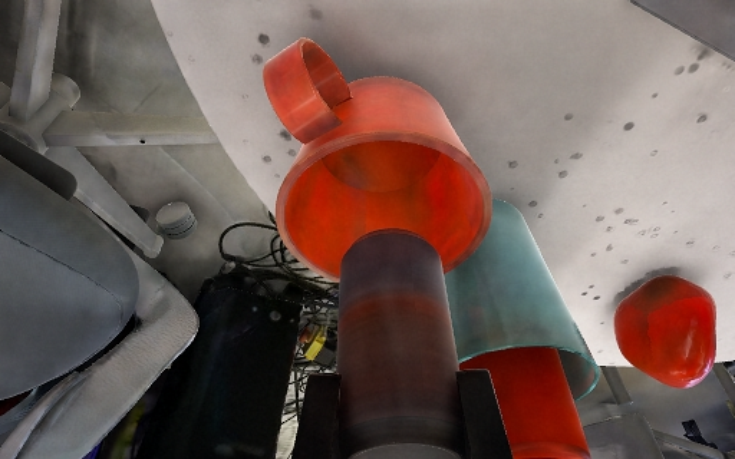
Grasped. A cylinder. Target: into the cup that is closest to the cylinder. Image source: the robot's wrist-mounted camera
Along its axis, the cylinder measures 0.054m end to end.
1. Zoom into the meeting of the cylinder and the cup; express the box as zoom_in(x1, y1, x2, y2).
zoom_in(150, 19, 590, 459)
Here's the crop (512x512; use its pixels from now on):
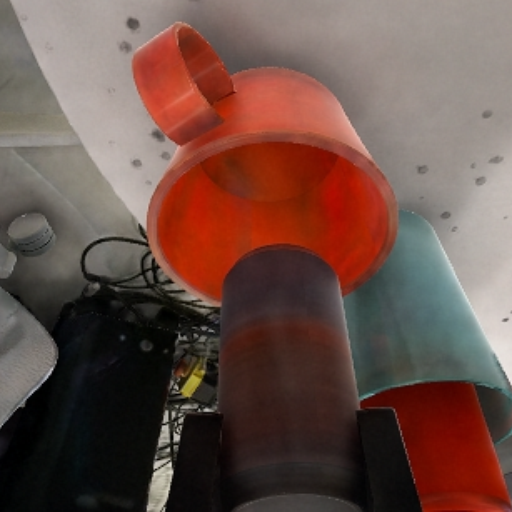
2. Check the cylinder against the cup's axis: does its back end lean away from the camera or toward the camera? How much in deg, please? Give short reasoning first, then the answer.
If it were straight, the cylinder would be seen about 49° from end-on
It's seen about 49° from end-on
Its back end leans 49 - 49 = 0°
So: 0 degrees
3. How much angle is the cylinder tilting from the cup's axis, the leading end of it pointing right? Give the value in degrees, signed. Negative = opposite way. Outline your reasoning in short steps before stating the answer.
Leading end at (279, 279)
50 mm back along its center line: (293, 497)
If it were straight, that would be at (292, 498)
The difference has a component of 1.3 px right
At about 5.83 px/mm, that's 1.3 / 5.83 = 0.2 mm
Its back end leans asin(0.2 / 50) = 0° that way
So: 0
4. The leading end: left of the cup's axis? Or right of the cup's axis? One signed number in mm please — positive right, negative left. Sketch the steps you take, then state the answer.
Leading end at (279, 279), cup at (272, 239)
Gap along the axis ≈ 5.5 mm
Pushed straight in, it lands at (278, 262)
Its miss has a component of 5.2 px right
Scale that way ≈ 4.18 px/mm
Offset = 5.2 / 4.18 = 1.2 mm
So: 1.2
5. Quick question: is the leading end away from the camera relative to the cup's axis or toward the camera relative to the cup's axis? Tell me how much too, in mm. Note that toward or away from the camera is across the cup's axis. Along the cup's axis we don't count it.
8.0 mm away
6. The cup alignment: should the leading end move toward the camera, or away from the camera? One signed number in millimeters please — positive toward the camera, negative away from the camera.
8.0
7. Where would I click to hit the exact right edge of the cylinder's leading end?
(332, 276)
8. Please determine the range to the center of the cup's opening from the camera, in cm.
12.6 cm
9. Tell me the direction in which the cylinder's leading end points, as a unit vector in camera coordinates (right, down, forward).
[-0.01, -0.71, 0.71]
